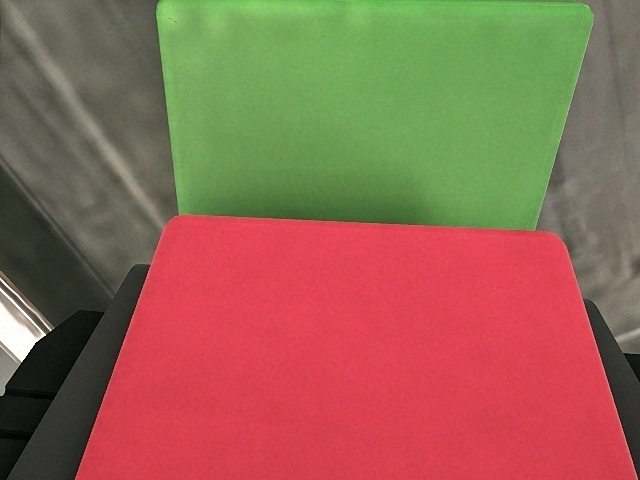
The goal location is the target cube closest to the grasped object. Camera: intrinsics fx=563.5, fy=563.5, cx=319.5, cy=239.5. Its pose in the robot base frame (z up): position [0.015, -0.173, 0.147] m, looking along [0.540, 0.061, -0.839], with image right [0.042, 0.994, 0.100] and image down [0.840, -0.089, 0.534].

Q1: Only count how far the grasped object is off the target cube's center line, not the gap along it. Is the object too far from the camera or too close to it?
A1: Too far from the camera, by 4.3 mm.
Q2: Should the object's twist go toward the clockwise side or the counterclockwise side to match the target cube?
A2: clockwise
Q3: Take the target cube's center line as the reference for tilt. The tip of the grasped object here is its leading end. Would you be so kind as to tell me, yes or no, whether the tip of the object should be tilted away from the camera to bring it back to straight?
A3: Yes
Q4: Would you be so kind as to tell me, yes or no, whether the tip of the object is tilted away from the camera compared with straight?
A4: No
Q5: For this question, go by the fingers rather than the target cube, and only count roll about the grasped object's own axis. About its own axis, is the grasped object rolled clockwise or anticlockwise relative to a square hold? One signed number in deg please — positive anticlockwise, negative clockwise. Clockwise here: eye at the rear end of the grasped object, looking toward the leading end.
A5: +2
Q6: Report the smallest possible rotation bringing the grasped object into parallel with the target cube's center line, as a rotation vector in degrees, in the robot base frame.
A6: [-10, -14, 0]
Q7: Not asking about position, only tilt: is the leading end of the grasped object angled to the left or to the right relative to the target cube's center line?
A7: Right
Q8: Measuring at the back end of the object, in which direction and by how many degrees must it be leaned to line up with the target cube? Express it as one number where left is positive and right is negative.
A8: -13°
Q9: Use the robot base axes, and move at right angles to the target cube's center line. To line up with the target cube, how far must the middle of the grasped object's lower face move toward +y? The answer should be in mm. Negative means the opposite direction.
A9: +4.6
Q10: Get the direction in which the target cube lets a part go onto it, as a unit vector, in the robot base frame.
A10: [0.00, 0.00, -1.00]
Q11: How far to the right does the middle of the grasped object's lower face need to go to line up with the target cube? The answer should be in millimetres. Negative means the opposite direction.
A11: +5.7
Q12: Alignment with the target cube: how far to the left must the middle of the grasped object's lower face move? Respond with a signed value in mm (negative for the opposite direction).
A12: -5.7
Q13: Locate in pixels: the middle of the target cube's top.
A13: (368, 205)
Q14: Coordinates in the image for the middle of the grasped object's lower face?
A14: (354, 327)
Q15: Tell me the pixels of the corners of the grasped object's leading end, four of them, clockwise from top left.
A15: (165, 205), (566, 223), (481, 409), (218, 393)
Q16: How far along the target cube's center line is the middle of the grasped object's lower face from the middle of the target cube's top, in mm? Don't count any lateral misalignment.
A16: 17.5 mm
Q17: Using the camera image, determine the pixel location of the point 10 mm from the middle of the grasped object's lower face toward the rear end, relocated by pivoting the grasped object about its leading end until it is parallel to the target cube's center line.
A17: (369, 395)
